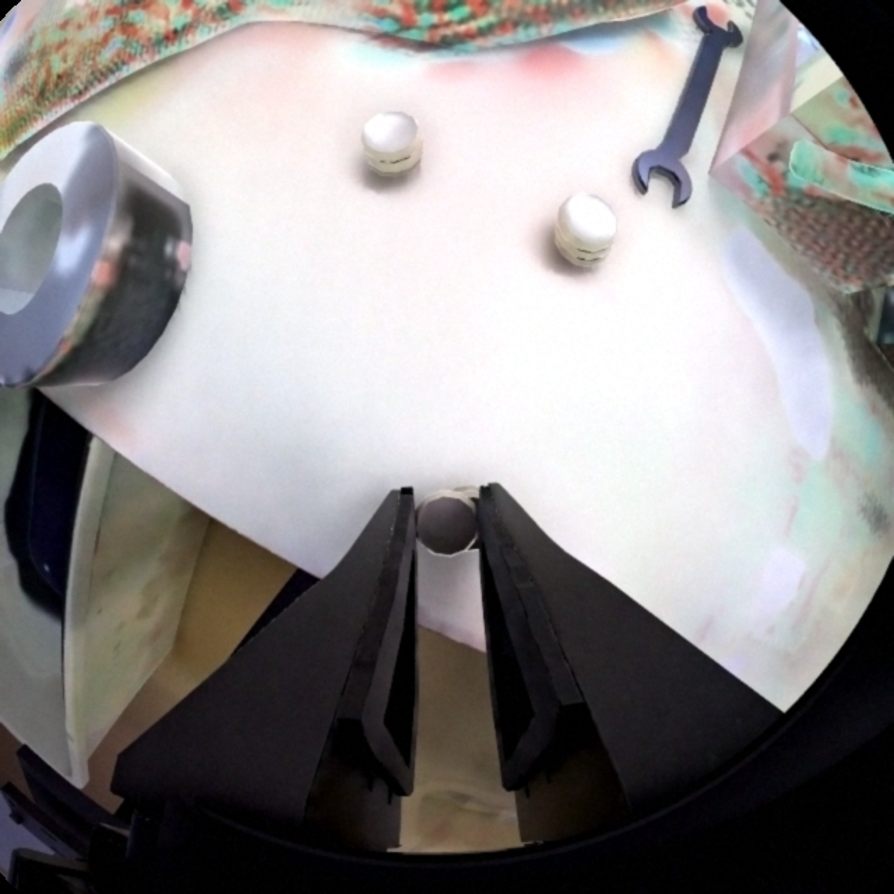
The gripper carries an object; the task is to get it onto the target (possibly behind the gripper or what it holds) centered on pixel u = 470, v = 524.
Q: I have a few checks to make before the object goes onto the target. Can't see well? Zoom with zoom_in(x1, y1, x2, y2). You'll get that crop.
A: zoom_in(350, 440, 520, 610)
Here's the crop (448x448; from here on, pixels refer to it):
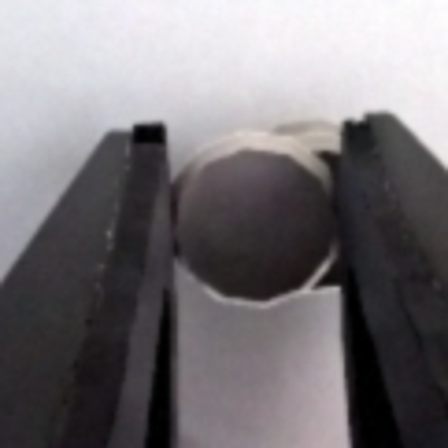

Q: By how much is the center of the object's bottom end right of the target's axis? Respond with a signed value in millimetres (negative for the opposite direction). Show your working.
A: Leading end at (254, 214), target at (318, 221)
Gap along the axis ≈ 3.0 mm
Pushed straight on, it lands at (253, 205)
Its miss has a component of 61.8 px left
Scale that way ≈ 10.49 px/mm
Offset = 61.8 / 10.49 = 5.9 mm
So: -5.9

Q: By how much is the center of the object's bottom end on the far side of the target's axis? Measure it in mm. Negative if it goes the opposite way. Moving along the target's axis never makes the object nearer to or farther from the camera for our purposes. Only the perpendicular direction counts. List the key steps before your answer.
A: Leading end at (254, 214), target at (318, 221)
Gap along the axis ≈ 3.0 mm
Pushed straight on, it lands at (253, 205)
Its miss has a component of 24.3 px toward the camera
Scale that way ≈ 9.86 px/mm
Offset = 24.3 / 9.86 = 2.5 mm
So: -2.5
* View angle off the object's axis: 14°
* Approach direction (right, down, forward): [-0.01, -0.13, 0.99]
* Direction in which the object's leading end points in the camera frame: [-0.02, -0.07, 1.00]
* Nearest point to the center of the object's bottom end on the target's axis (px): (320, 231)
